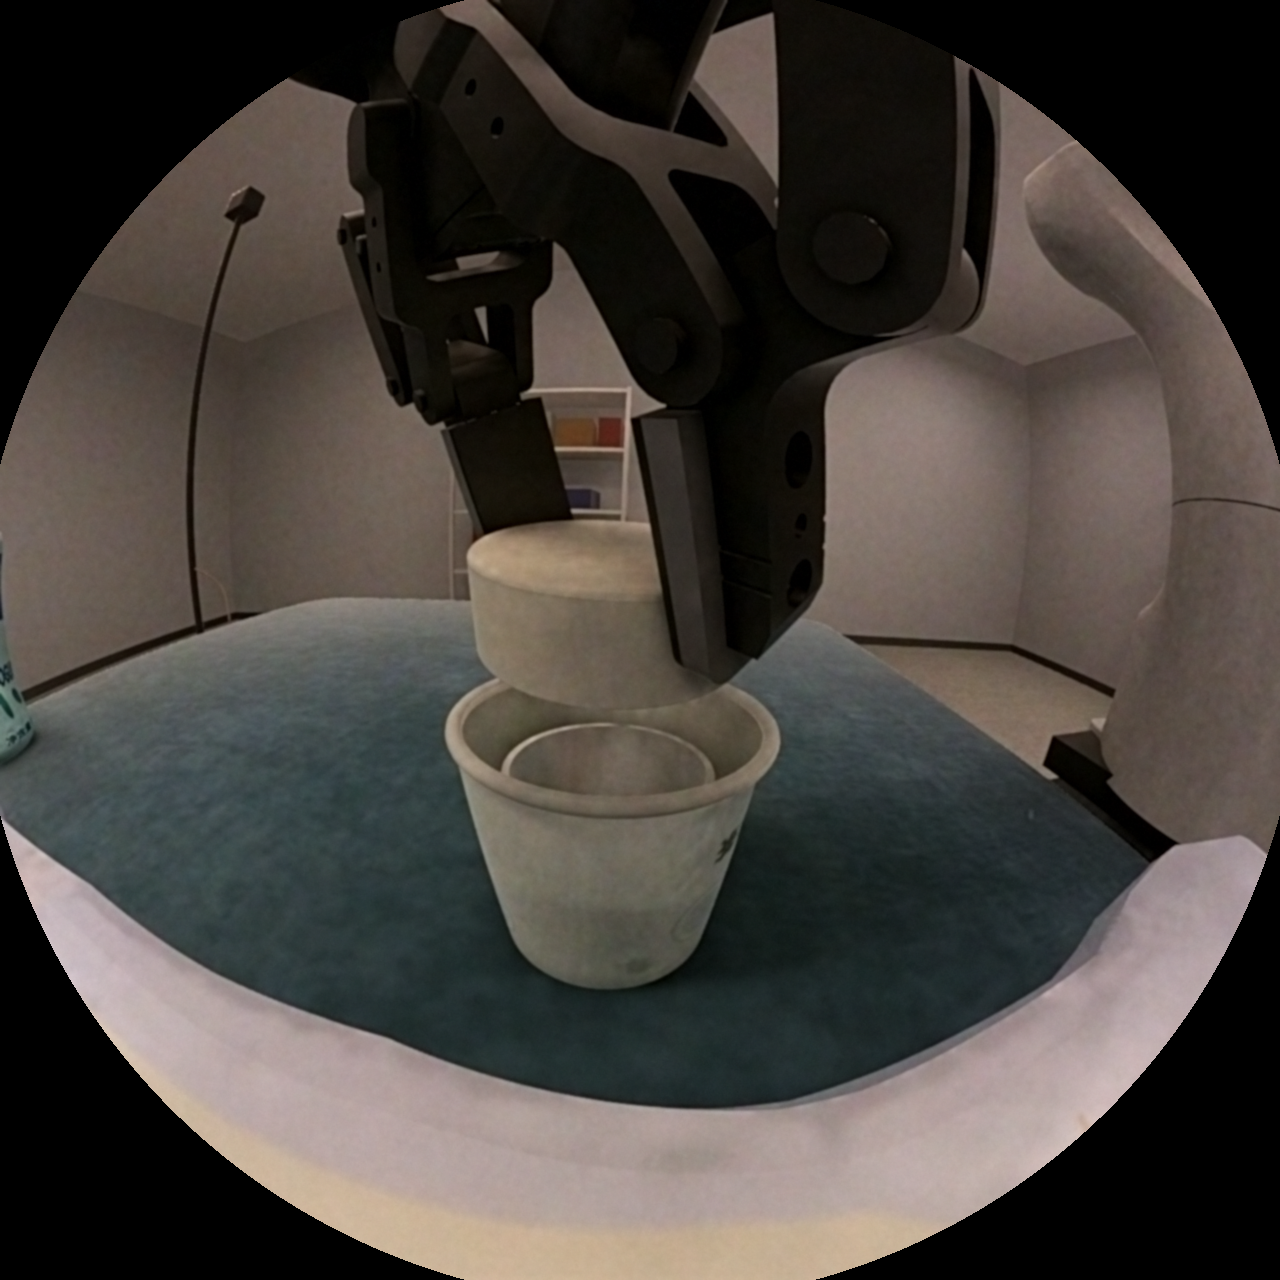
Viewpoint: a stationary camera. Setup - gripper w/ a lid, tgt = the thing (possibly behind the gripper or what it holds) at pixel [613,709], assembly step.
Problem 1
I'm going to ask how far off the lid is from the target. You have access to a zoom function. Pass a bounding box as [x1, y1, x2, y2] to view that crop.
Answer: [360, 480, 900, 1020]
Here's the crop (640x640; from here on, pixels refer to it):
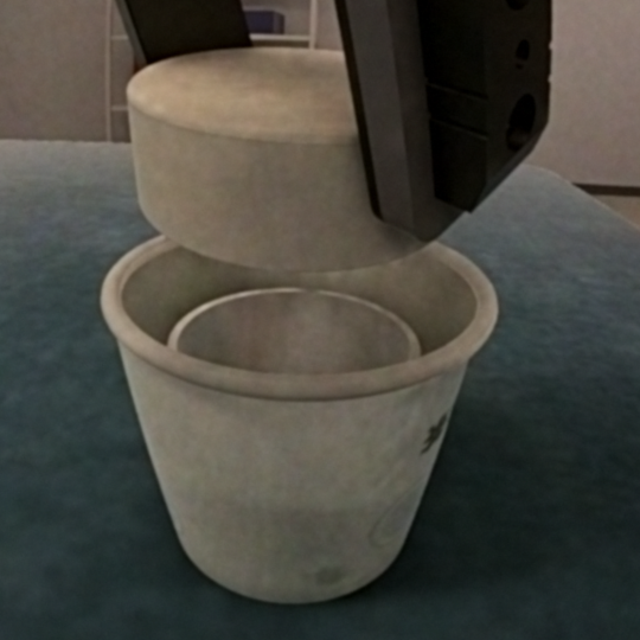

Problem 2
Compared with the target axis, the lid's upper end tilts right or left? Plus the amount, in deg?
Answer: right, 1°

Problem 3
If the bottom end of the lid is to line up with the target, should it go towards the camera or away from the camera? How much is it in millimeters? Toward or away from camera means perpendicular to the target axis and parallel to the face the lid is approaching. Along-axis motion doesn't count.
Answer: away, 4.5 mm

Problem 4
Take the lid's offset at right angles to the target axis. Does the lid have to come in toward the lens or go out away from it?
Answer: out

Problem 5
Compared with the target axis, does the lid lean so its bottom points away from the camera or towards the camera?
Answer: away

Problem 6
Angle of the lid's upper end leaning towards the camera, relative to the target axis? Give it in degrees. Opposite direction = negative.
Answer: 10
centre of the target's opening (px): x=300, y=272
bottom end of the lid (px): x=296, y=186
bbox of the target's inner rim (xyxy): [117, 218, 478, 373]
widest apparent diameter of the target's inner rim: 362 px
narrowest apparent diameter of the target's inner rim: 154 px
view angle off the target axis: 67°
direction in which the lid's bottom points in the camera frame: [-0.07, 0.91, 0.41]
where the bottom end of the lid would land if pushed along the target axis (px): x=294, y=282
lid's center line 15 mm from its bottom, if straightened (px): x=299, y=98
